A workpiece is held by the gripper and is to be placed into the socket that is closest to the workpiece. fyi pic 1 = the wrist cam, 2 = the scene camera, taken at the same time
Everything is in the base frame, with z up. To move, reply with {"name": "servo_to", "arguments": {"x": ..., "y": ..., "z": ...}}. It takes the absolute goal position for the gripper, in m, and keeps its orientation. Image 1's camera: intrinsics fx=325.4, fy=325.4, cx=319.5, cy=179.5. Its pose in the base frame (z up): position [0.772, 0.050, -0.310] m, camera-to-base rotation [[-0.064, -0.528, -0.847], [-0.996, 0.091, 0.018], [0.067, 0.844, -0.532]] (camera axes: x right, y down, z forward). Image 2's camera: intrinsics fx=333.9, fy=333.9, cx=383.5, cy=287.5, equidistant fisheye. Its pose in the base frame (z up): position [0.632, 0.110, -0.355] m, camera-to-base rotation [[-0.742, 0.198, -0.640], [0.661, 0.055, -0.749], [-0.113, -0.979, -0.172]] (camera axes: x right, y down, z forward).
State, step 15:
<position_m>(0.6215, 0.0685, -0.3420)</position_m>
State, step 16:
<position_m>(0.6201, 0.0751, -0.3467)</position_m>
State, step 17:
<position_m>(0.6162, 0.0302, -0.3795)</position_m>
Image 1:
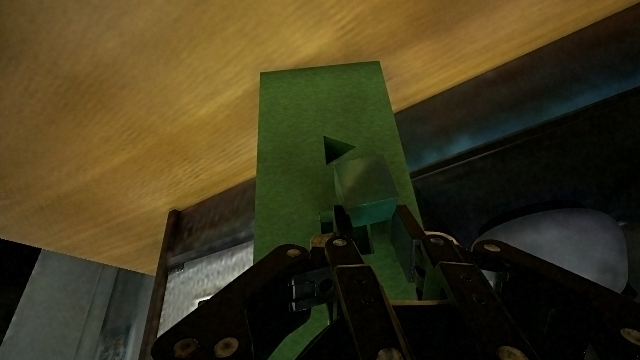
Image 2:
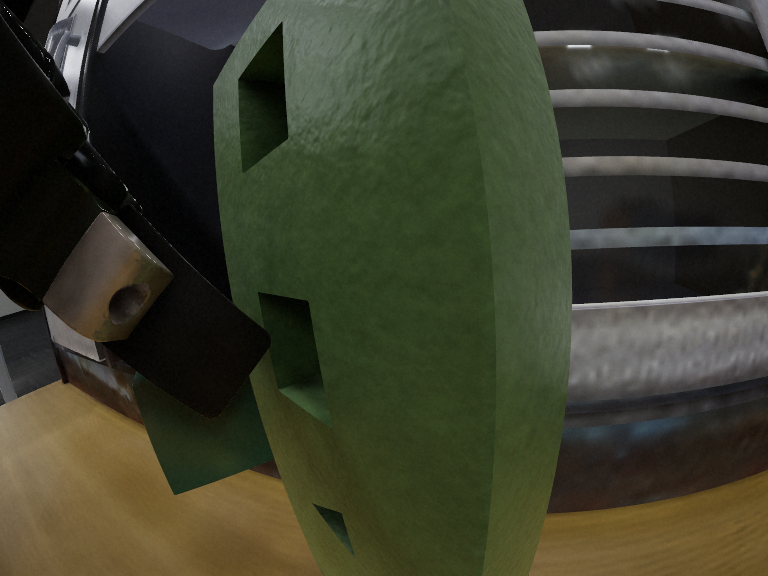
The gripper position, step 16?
(0.6201, 0.0751, -0.3467)
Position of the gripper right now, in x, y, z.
(0.6162, 0.0302, -0.3795)
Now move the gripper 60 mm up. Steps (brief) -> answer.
Now at (0.6162, 0.0302, -0.3795)
Move by (0.0000, 0.0000, 0.0600)
x: 0.6162 + 0.0000 = 0.6162
y: 0.0302 + 0.0000 = 0.0302
z: -0.3795 + 0.0600 = -0.3195
Final answer: {"name": "servo_to", "arguments": {"x": 0.6162, "y": 0.0302, "z": -0.3195}}
